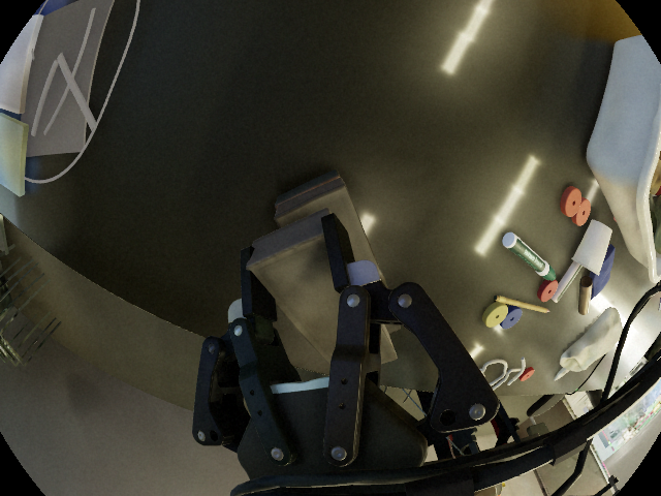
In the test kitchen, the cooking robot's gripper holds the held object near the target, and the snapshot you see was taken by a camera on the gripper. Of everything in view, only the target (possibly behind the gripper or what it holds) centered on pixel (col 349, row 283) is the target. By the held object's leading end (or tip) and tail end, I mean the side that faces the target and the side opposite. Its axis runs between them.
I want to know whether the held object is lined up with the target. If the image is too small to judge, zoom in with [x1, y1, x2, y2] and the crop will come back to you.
[190, 100, 510, 420]
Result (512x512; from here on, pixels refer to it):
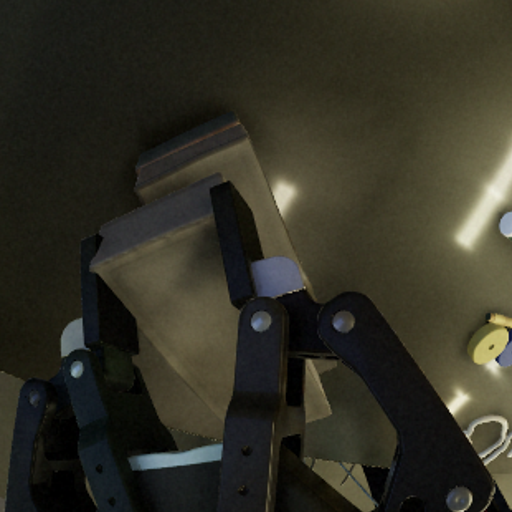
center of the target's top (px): x=254, y=294
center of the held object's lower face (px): x=229, y=316
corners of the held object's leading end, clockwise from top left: x=99, y=224, x=220, y=168, x=318, y=374, x=235, y=403
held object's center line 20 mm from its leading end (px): x=235, y=351
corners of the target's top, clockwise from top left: x=131, y=188, x=251, y=134, x=340, y=366, x=254, y=398
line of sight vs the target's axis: 36 degrees
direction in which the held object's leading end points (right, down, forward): [-0.10, -0.55, 0.83]
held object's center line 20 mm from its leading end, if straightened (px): x=233, y=347
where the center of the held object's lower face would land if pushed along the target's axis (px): x=228, y=305
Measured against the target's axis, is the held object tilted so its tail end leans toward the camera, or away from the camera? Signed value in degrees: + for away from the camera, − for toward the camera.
7
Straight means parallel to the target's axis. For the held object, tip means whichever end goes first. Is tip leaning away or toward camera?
toward
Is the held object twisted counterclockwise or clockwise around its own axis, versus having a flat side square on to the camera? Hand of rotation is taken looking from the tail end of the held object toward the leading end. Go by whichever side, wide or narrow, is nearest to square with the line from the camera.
counterclockwise
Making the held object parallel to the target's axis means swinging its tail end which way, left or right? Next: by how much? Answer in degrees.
left, 1 degree
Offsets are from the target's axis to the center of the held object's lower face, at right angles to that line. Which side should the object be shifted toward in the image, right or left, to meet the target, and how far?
Right, 12 mm
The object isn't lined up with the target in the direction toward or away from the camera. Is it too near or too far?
Too far
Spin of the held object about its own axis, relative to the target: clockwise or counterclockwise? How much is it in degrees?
counterclockwise, 1 degree
